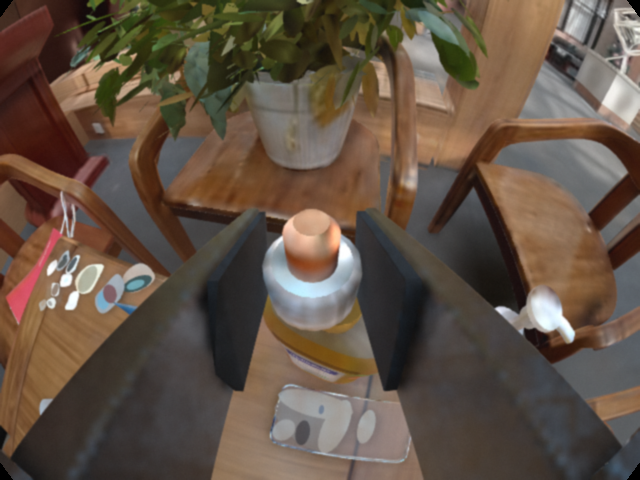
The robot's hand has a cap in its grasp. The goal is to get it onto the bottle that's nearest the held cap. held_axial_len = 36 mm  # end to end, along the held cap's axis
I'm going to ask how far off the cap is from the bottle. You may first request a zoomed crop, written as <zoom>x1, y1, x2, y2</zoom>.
<zoom>230, 140, 450, 360</zoom>
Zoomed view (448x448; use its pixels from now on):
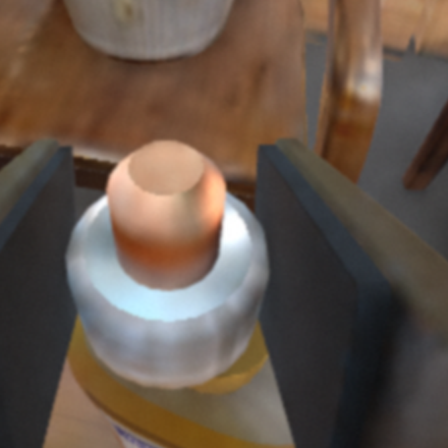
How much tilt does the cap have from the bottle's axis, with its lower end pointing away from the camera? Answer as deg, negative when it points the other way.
-6.6
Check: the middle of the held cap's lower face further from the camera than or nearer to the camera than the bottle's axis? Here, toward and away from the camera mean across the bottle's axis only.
Nearer
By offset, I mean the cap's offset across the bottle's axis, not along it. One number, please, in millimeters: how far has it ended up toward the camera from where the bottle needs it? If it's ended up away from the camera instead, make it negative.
+4.2 mm
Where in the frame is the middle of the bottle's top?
(218, 317)
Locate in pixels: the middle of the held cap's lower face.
(169, 306)
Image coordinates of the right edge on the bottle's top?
(279, 322)
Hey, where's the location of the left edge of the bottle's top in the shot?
(157, 312)
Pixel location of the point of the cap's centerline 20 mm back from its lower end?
(167, 241)
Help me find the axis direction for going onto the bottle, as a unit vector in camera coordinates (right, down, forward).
[-0.01, 0.54, 0.84]
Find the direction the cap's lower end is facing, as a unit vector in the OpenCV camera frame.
[-0.01, 0.63, 0.78]
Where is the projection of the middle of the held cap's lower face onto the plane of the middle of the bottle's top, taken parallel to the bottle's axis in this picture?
(170, 332)
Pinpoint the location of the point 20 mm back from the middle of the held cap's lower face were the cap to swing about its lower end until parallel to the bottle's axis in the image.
(167, 255)
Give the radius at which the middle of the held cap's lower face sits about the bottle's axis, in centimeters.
1.04
